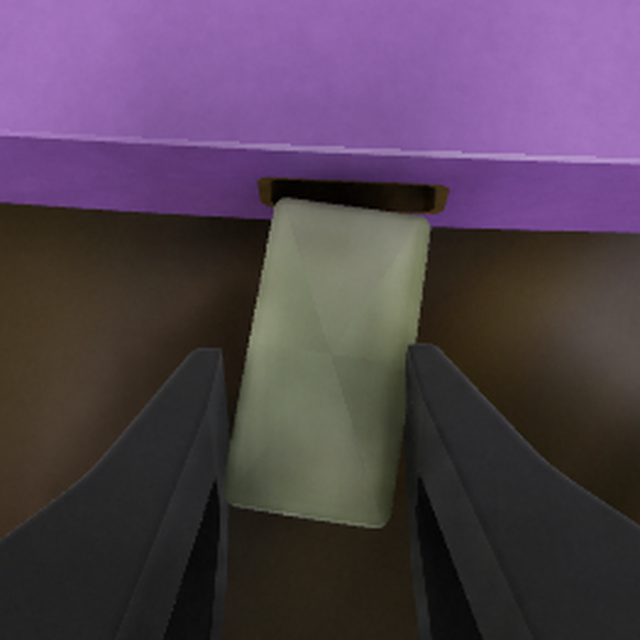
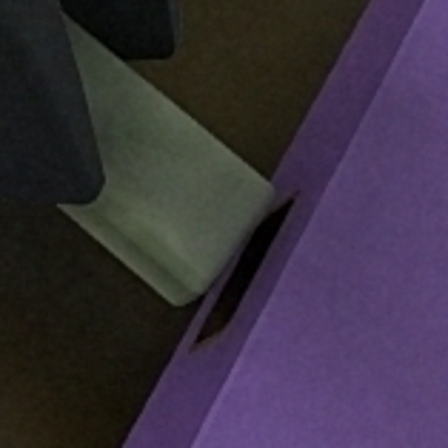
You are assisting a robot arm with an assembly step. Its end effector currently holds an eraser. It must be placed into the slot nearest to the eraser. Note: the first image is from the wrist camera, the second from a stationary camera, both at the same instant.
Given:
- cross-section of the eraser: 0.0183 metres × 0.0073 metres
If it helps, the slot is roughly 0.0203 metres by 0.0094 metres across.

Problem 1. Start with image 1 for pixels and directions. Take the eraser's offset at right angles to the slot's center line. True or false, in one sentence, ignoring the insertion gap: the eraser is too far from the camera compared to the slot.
False, it is not too far from the camera.

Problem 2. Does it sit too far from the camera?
No.

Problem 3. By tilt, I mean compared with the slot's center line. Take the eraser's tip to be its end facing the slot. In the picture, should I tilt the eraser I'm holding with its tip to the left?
Yes
